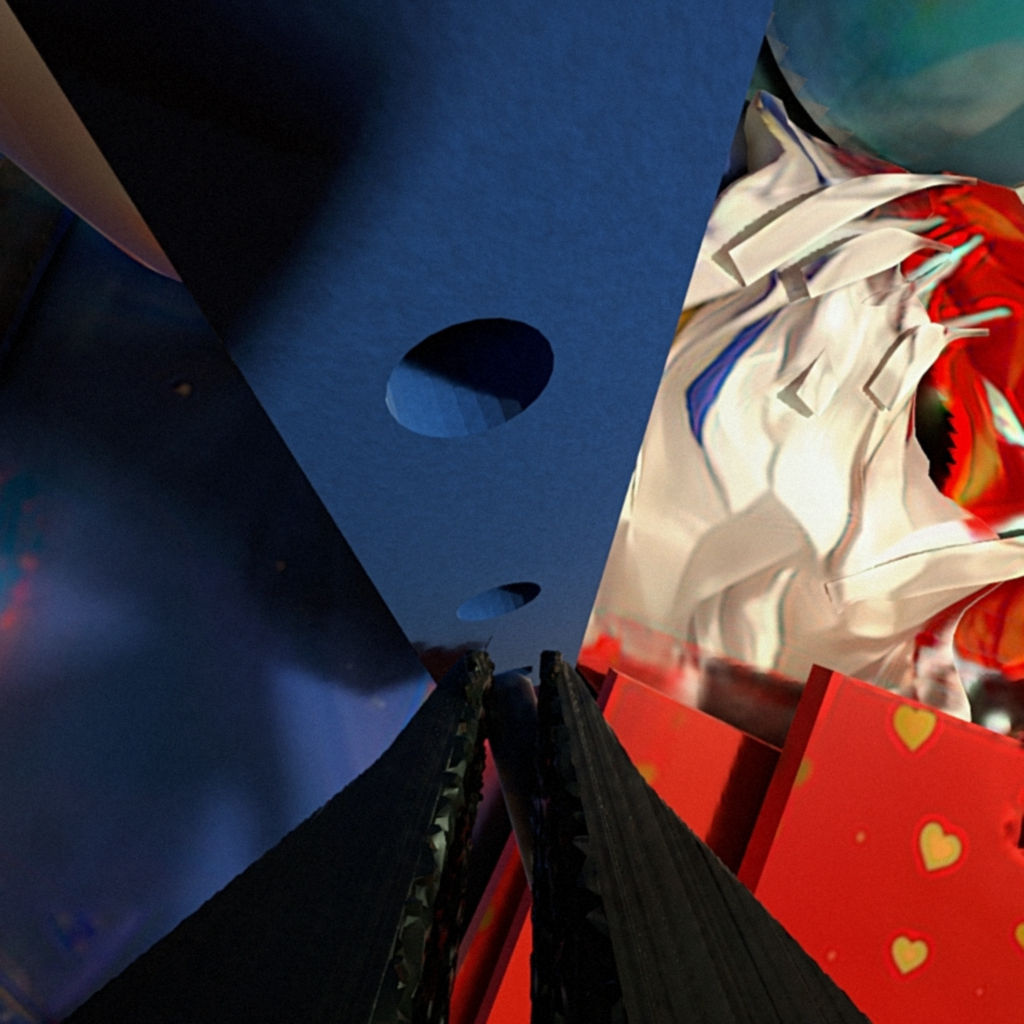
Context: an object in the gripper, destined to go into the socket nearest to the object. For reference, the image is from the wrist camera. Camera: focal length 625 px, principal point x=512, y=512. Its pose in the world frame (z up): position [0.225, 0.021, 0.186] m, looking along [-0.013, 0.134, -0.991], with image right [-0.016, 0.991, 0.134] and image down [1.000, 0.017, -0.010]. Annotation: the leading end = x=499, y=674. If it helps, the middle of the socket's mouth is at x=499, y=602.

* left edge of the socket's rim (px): x=456, y=615
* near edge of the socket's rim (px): x=495, y=587
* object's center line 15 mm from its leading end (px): x=525, y=764
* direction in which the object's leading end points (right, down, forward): [-0.29, -0.94, 0.15]
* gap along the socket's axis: 6 mm
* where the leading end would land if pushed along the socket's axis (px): x=488, y=638
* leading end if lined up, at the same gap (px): x=512, y=642
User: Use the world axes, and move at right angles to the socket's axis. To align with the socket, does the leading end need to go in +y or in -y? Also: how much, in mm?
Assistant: 0 mm
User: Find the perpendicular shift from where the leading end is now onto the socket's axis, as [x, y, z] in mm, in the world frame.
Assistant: [-8.3, 0.0, 15.2]
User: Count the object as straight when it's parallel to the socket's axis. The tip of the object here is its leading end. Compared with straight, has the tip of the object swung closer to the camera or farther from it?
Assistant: closer
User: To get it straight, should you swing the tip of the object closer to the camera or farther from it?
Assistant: farther
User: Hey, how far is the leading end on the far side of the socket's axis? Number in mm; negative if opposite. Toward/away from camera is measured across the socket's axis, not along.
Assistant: 17
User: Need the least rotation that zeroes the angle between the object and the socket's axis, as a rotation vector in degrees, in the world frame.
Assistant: [5, -17, 0]
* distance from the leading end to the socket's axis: 17 mm
